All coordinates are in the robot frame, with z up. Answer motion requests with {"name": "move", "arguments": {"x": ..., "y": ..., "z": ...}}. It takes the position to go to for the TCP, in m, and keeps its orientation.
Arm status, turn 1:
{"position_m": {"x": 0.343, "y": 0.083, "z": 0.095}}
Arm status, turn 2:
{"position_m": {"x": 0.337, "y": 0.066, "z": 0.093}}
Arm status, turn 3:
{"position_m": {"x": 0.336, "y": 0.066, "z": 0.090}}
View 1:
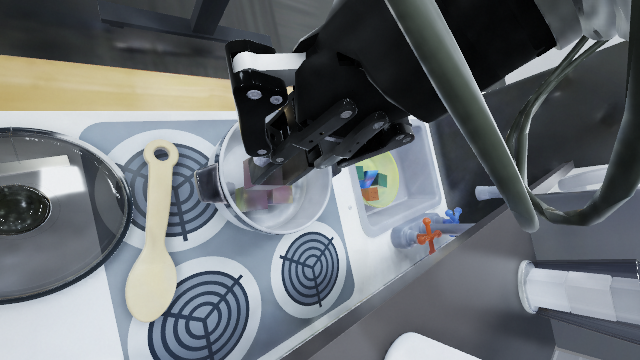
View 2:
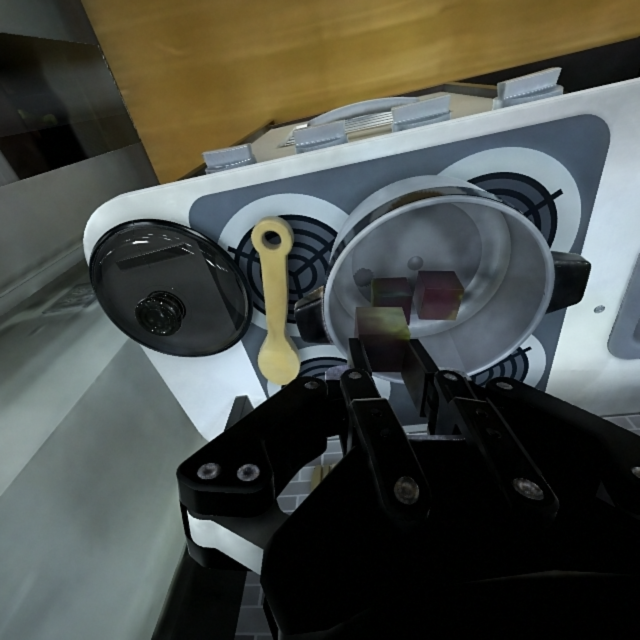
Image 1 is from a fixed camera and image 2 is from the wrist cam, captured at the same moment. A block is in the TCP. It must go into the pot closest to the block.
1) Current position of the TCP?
{"x": 0.336, "y": 0.066, "z": 0.090}
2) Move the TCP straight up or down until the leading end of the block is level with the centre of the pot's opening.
{"name": "move", "arguments": {"x": 0.336, "y": 0.066, "z": 0.084}}
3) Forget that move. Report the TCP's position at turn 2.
{"x": 0.337, "y": 0.066, "z": 0.093}
